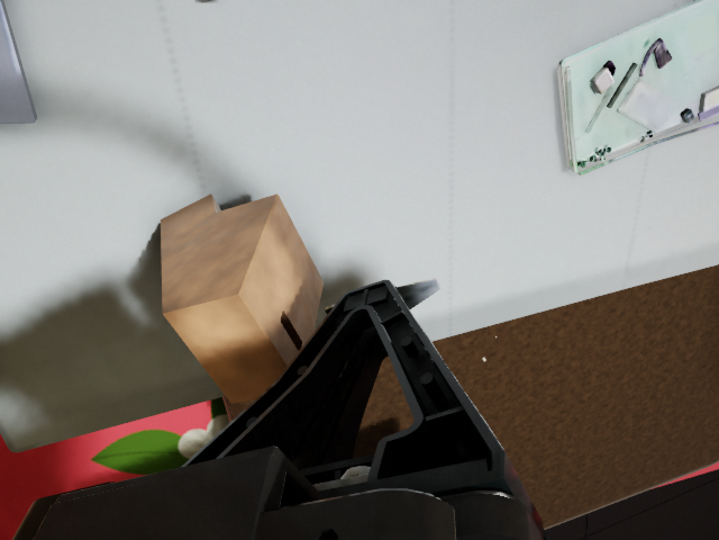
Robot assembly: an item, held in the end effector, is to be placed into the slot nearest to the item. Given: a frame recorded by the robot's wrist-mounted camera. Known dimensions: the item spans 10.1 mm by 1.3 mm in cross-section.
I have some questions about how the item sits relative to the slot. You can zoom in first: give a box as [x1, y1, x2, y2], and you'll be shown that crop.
[260, 210, 500, 450]
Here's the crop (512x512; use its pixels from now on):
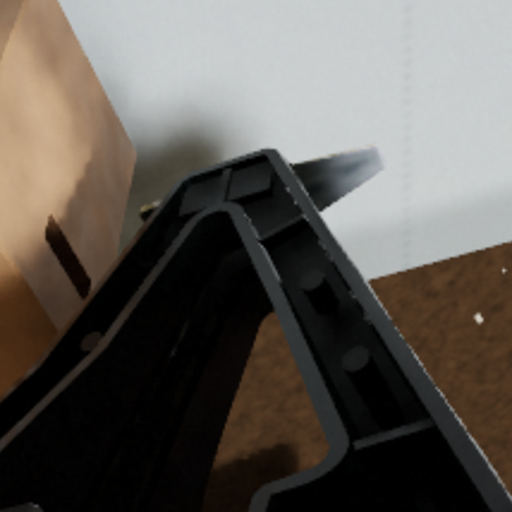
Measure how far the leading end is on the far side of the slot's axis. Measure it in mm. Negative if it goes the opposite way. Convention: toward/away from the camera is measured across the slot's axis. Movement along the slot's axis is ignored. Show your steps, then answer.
Leading end at (154, 236), slot at (68, 259)
Gap along the axis ≈ 13.4 mm
Pushed straight in, it lands at (63, 257)
Its miss has a component of 4.8 px towards the camera
Scale that way ≈ 3.08 px/mm
Offset = 4.8 / 3.08 = 1.6 mm
Answer: -1.6
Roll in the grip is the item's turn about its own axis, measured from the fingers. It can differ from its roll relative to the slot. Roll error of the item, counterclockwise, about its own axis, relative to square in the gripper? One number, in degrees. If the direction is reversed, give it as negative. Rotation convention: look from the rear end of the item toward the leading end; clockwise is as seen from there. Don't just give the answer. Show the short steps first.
Across its leading end, its midline runs from (137, 210) to (171, 260)
Square in the fingers, that would run from (137, 210) to (171, 261)
So it's rolled about 1° counterclockwise
Answer: 1
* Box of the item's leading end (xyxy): [137, 207, 171, 264]
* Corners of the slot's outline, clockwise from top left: (50, 212), (91, 281), (86, 306), (43, 236)
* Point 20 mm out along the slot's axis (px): (206, 228)
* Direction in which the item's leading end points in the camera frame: [-0.91, 0.32, 0.27]
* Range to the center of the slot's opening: 16.3 cm
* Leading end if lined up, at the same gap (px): (159, 239)
